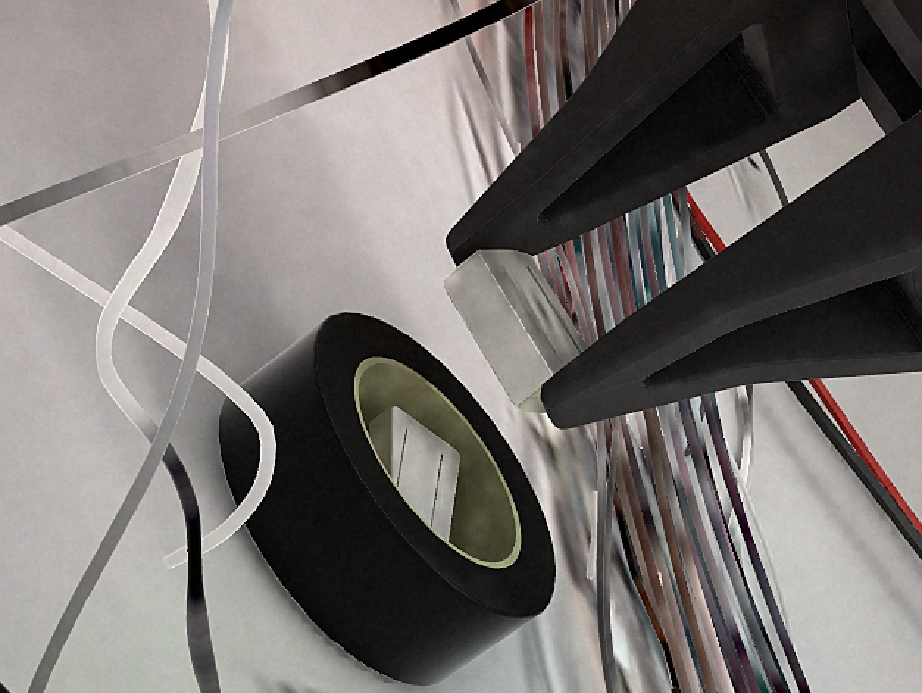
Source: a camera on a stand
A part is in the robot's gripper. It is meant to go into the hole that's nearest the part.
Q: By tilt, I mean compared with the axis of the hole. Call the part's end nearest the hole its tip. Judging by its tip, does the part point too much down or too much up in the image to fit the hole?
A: down
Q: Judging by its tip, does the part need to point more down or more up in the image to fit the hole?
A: up
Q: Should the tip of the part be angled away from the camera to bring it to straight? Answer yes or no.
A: yes
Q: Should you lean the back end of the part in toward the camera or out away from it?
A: toward
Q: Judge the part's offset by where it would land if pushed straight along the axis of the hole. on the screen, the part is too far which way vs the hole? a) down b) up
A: b
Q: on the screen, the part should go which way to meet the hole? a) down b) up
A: a
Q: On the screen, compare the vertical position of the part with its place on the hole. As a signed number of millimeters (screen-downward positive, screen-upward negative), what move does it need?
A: +8.9 mm
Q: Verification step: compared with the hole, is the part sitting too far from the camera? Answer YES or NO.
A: YES
